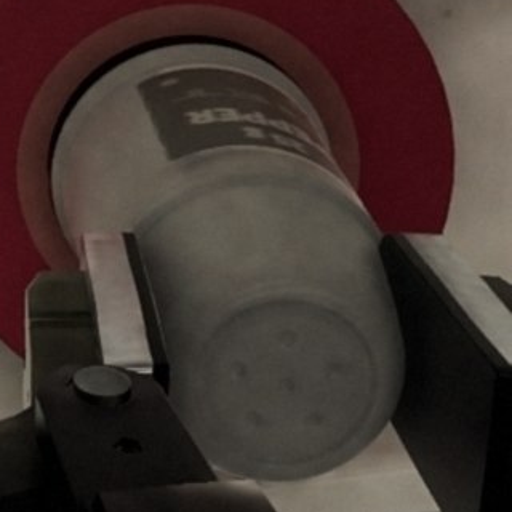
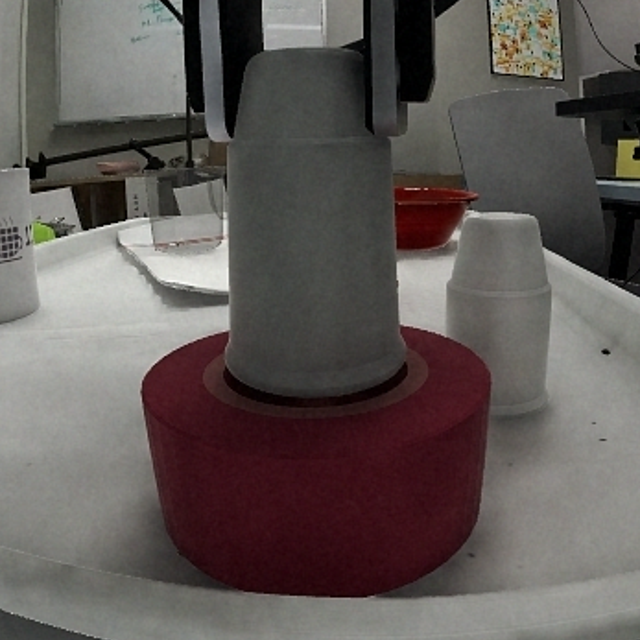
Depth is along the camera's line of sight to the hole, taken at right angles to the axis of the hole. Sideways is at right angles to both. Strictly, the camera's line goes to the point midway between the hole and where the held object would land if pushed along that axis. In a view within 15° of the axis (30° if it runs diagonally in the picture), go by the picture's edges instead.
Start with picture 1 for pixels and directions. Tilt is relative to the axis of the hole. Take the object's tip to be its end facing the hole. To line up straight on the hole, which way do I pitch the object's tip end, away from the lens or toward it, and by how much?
Away from the lens, 4°

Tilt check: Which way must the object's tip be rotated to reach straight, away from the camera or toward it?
The tip must be rotated 4° away from the camera.

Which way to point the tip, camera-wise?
Away from the camera.
